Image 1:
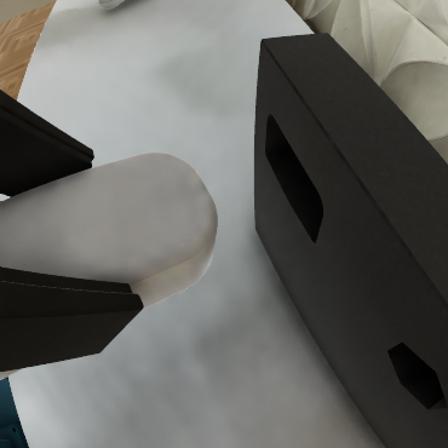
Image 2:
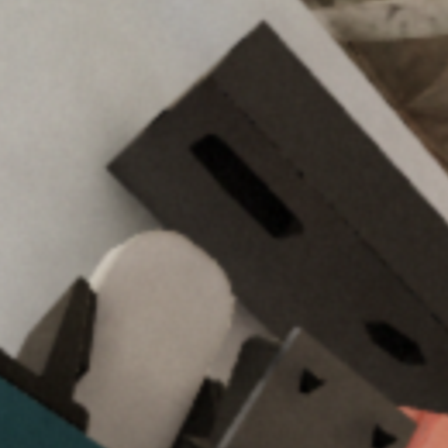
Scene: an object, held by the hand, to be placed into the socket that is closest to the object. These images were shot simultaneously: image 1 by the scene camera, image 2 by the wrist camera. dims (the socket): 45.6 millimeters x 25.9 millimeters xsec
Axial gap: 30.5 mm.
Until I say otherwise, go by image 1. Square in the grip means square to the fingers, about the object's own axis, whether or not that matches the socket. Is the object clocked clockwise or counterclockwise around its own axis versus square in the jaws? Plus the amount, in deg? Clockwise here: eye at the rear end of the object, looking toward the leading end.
Counterclockwise, 1°
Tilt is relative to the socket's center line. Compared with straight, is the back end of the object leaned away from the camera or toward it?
Toward the camera
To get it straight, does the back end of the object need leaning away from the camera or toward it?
Away from the camera
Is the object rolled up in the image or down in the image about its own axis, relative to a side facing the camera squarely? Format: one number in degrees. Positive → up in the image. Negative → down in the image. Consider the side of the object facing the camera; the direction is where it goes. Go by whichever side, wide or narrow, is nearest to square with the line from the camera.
35
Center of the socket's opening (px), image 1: (289, 176)
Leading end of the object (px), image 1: (205, 203)
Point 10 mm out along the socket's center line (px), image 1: (263, 184)
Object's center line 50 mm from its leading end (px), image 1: (60, 258)
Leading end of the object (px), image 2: (188, 254)
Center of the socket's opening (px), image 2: (245, 189)
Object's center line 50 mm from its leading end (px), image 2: (110, 393)
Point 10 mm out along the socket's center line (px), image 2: (227, 209)
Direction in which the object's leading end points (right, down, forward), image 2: [0.42, -0.74, 0.53]
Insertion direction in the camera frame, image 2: [0.62, -0.69, 0.37]
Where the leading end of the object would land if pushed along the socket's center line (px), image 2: (245, 188)
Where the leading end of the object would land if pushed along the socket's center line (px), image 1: (289, 175)
